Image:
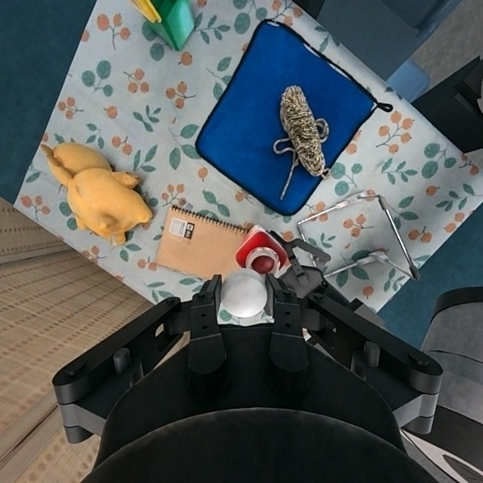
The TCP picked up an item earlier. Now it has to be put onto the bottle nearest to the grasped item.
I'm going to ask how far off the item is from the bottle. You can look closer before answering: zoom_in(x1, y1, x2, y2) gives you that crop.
zoom_in(210, 230, 330, 350)
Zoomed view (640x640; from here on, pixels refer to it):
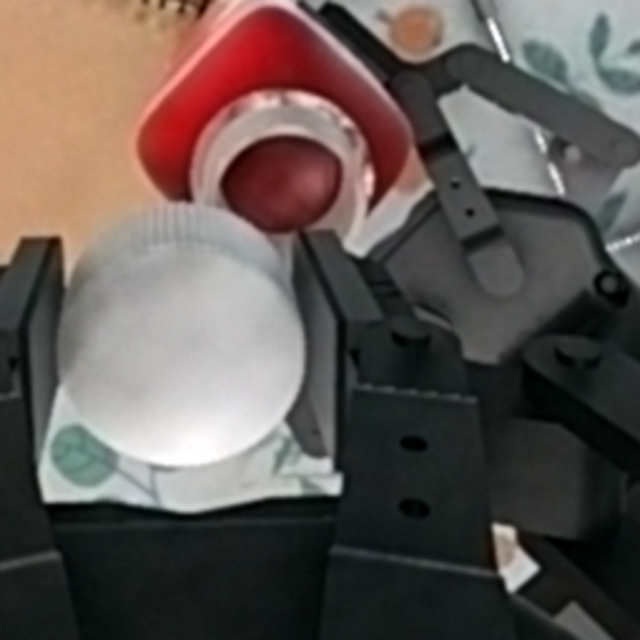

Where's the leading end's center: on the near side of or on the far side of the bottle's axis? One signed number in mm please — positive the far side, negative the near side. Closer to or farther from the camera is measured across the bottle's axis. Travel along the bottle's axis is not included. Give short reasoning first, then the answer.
Leading end at (179, 308), bottle at (286, 203)
Gap along the axis ≈ 29.1 mm
Pushed straight on, it lands at (185, 248)
Its miss has a component of 40.7 px to the far side
Scale that way ≈ 4.61 px/mm
Offset = 40.7 / 4.61 = 8.8 mm
Answer: 8.8

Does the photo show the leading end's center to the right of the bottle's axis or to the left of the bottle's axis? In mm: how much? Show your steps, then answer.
Leading end at (179, 308), bottle at (286, 203)
Gap along the axis ≈ 29.1 mm
Pushed straight on, it lands at (185, 248)
Its miss has a component of 103.5 px left
Scale that way ≈ 4.81 px/mm
Offset = 103.5 / 4.81 = 21.5 mm
Answer: 21.5 mm left

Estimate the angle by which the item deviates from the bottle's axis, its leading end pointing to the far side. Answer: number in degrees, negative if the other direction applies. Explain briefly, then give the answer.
If it were straight, the item would be seen about 25° from end-on
It's seen about 30° from end-on
Its back end leans 30 - 25 = 5° to the far side, so its leading end points to the near side
Answer: -5

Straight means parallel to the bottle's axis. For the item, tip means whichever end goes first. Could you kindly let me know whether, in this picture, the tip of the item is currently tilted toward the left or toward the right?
The tip is tilted toward the left.

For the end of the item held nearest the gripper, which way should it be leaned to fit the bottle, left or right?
left

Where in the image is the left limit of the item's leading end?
(64, 316)

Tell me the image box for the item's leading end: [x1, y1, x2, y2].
[64, 201, 293, 408]

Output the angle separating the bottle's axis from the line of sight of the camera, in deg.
19

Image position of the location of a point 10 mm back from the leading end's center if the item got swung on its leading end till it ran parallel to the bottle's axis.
(176, 334)
